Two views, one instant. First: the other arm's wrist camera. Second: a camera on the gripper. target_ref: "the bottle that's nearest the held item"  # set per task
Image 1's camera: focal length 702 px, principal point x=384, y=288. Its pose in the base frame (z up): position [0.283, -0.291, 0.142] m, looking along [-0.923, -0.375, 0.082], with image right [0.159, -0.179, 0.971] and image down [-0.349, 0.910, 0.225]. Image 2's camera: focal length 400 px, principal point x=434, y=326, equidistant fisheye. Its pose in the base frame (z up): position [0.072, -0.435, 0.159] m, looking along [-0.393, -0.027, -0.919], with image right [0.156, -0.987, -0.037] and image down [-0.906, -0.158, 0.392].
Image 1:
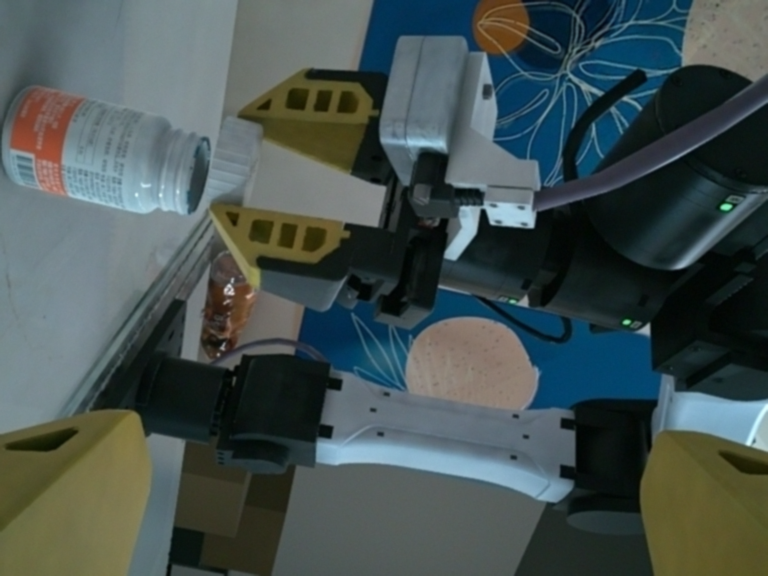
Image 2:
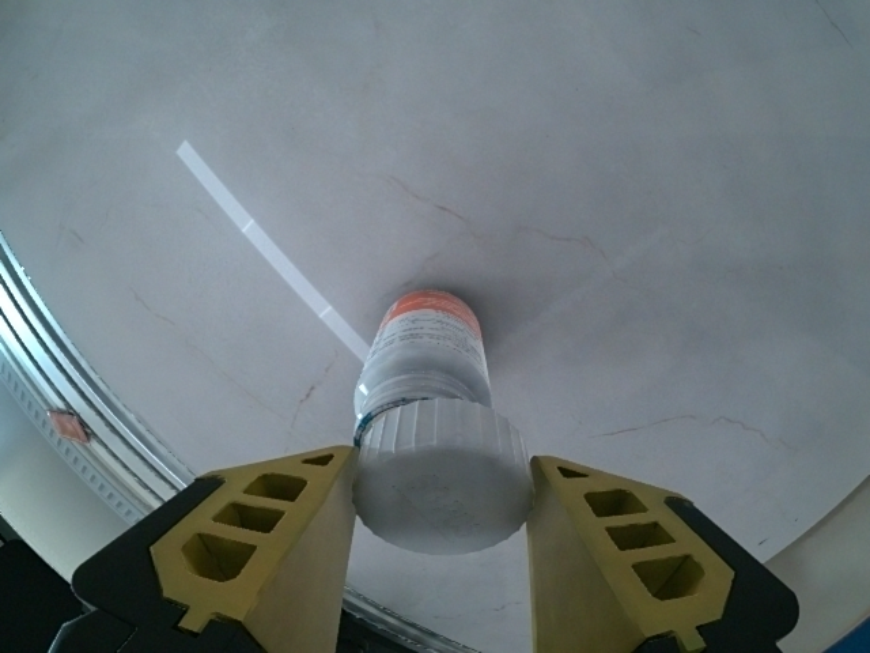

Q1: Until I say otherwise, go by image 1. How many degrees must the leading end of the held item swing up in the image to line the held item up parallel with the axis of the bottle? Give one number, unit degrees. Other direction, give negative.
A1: 0
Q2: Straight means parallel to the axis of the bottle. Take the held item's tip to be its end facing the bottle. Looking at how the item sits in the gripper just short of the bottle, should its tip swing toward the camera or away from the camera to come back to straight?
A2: Its tip should swing 2° away from the camera.
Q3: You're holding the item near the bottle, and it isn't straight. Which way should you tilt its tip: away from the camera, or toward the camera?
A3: away
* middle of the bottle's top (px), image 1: x=200, y=176
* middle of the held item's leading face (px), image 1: x=218, y=163
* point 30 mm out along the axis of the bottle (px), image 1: x=266, y=192
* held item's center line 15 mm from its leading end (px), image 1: x=252, y=171
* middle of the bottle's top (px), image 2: x=418, y=453
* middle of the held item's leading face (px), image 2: x=443, y=463
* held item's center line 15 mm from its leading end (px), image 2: x=443, y=510
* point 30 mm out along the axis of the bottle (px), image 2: x=408, y=542
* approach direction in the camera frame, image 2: [0.04, -0.39, 0.92]
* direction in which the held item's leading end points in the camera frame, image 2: [0.03, -0.43, 0.90]
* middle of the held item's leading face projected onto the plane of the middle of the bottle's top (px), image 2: x=444, y=446
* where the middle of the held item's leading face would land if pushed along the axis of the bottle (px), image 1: x=203, y=159
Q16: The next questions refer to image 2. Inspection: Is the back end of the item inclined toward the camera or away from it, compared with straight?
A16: The back end is inclined 2° away from the camera.
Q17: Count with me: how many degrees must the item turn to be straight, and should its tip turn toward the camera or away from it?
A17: 2 degrees, away from the camera.
